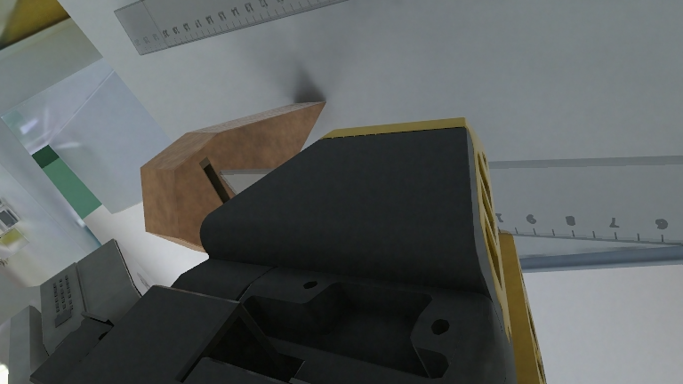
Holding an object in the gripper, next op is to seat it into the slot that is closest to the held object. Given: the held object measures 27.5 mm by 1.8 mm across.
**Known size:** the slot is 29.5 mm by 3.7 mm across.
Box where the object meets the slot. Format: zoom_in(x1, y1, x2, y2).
zoom_in(190, 150, 310, 270)
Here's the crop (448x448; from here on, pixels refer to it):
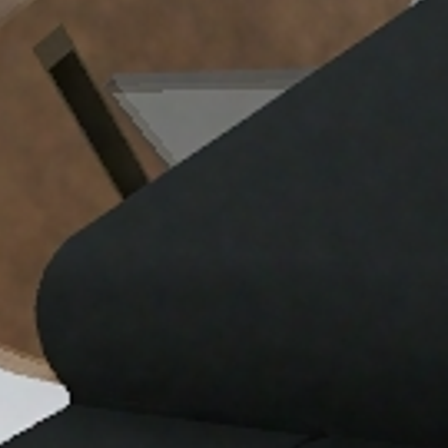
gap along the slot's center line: 1 mm
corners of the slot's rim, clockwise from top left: (48, 69), (73, 48), (197, 266), (175, 288)
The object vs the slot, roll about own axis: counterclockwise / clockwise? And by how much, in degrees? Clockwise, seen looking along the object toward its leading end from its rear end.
counterclockwise, 7.8°
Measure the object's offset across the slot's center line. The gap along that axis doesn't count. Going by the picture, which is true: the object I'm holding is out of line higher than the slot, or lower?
higher
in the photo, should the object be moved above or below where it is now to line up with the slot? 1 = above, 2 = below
2
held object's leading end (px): (176, 171)
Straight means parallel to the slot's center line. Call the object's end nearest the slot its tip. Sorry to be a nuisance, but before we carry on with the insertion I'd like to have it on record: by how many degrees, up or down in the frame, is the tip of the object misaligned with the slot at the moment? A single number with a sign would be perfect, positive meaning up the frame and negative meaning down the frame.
-3.6°
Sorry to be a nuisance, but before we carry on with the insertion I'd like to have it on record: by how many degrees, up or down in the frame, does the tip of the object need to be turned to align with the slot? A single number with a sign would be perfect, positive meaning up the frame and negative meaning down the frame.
+3.6°
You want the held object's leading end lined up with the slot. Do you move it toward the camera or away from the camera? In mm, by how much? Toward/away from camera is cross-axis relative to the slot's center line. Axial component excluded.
toward, 6 mm
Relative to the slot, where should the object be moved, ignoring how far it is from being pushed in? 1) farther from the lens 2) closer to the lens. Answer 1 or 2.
2
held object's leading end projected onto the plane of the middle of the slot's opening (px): (172, 171)
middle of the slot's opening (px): (126, 172)
